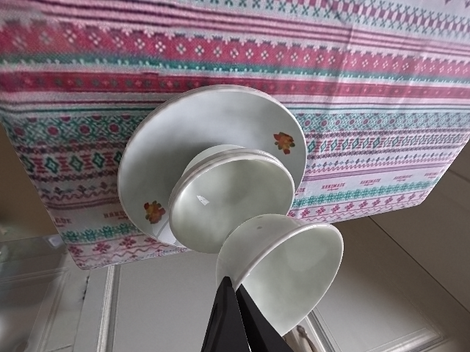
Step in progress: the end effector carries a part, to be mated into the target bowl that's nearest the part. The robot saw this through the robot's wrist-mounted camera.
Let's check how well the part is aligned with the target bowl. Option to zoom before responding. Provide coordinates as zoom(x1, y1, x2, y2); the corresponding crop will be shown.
zoom(100, 60, 340, 300)
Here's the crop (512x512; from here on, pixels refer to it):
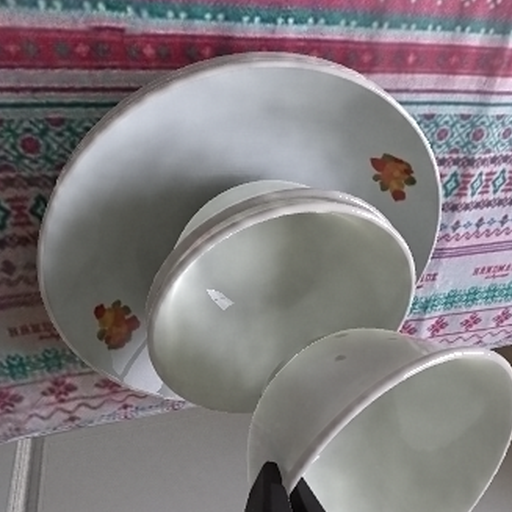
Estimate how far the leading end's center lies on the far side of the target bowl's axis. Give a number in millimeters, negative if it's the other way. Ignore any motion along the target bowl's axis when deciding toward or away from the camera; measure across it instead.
+29.7
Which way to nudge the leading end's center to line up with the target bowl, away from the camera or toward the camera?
toward
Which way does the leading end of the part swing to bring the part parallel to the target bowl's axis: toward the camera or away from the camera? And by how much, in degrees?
toward, 4.9 deg
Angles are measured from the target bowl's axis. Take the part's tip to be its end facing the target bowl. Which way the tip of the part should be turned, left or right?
It should be turned to the right.
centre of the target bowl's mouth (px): (291, 324)
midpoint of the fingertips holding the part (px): (273, 478)
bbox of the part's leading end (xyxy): [257, 333, 367, 443]
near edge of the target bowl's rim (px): (249, 226)
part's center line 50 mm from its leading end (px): (397, 483)
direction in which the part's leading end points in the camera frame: [-0.49, -0.39, 0.78]
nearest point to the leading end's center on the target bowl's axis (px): (300, 346)
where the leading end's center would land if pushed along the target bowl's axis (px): (306, 369)
